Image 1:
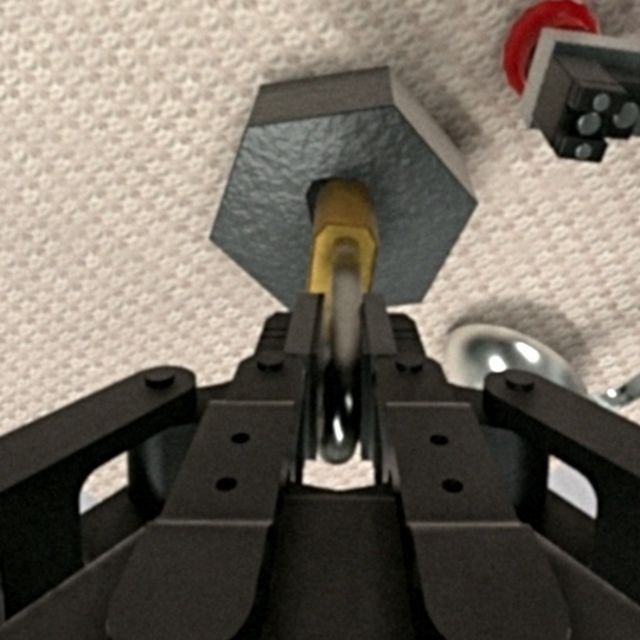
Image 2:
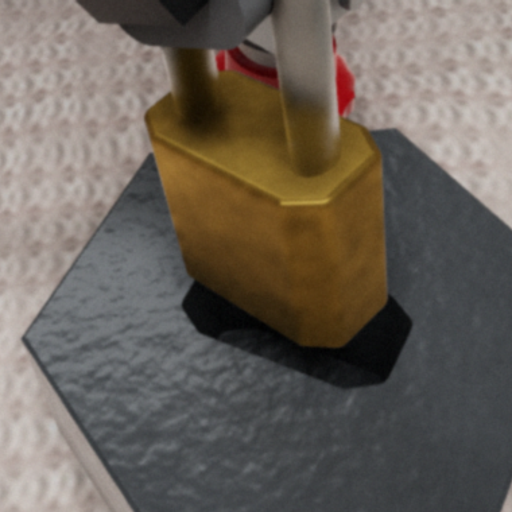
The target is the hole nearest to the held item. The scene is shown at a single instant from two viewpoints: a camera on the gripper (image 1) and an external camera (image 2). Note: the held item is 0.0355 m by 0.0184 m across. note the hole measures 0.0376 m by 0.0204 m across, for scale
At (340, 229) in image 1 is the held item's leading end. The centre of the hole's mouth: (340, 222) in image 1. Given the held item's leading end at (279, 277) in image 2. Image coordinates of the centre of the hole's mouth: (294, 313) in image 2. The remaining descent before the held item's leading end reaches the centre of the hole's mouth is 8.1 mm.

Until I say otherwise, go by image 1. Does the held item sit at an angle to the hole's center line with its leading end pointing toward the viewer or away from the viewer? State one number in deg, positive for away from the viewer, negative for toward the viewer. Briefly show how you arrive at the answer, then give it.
Leading end at (340, 229)
50 mm back along its center line: (340, 318)
If it were straight, that would be at (337, 339)
The difference has a component of 20.0 px toward the viewer
At about 2.87 px/mm, that's 20.0 / 2.87 = 7.0 mm
Its tail end leans asin(7.0 / 50) = 8° that way, so its leading end points away from the viewer
Answer: 8

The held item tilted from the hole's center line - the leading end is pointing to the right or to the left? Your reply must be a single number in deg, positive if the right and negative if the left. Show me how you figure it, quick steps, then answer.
Leading end at (340, 229)
50 mm back along its center line: (340, 318)
If it were straight, that would be at (337, 339)
The difference has a component of 2.4 px to the right
At about 3.85 px/mm, that's 2.4 / 3.85 = 0.6 mm
Its tail end leans asin(0.6 / 50) = 1° that way, so its leading end points to the left
Answer: -1

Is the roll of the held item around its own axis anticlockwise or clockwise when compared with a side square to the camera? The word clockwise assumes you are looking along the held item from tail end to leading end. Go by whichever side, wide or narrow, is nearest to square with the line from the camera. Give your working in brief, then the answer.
Across its leading end, its midline runs from (313, 225) to (368, 232)
Square to the camera, that would run from (313, 229) to (368, 229)
So it's rolled about 7° clockwise
Answer: clockwise

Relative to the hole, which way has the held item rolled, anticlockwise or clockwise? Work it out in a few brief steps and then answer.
Across its leading end, its midline runs from (313, 225) to (368, 232)
Matched to the hole, that would run from (313, 233) to (368, 224)
So it's rolled about 17° clockwise
Answer: clockwise

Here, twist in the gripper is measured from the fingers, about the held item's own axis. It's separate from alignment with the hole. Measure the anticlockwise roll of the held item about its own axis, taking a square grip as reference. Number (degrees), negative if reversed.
-7

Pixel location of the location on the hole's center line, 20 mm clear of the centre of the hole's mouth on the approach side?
(339, 258)

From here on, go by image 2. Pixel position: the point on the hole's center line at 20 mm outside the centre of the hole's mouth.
(295, 240)

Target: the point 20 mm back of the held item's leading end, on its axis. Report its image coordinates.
(264, 189)

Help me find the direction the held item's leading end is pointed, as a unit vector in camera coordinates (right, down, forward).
[0.22, 0.62, 0.75]

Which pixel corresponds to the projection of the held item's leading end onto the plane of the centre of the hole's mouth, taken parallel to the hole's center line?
(279, 304)

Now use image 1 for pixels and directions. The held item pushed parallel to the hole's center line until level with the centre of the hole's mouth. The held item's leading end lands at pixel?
(341, 215)

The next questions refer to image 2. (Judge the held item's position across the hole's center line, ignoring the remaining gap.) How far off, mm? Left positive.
2.5 mm

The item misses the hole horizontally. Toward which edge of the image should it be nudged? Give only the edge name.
right

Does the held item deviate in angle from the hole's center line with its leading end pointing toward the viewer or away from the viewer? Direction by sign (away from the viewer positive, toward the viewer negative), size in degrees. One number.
-5

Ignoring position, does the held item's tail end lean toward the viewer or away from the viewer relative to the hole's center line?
away

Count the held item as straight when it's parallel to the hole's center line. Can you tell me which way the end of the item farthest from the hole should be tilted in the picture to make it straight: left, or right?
Right
